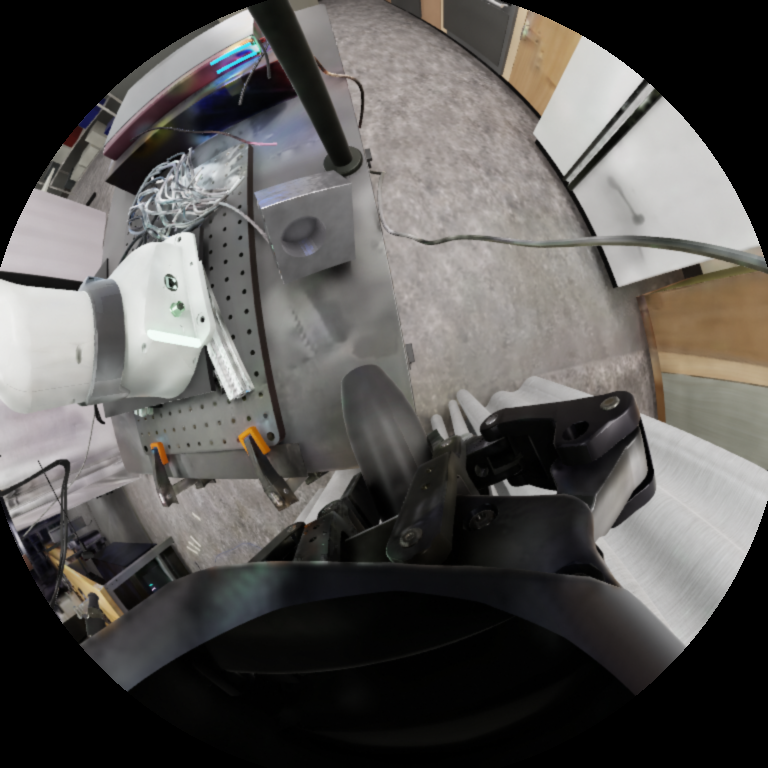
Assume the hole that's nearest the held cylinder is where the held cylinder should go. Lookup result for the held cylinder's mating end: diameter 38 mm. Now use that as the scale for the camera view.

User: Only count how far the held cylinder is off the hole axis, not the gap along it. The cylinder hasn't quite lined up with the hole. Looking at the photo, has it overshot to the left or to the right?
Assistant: It has overshot to the left.

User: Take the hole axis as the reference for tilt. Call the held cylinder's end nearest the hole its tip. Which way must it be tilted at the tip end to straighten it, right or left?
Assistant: left

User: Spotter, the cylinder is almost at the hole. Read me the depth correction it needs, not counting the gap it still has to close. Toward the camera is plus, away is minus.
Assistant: +4.4 mm

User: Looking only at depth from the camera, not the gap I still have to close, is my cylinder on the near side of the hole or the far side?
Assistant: It's on the far side.

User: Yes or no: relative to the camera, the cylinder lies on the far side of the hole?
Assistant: Yes
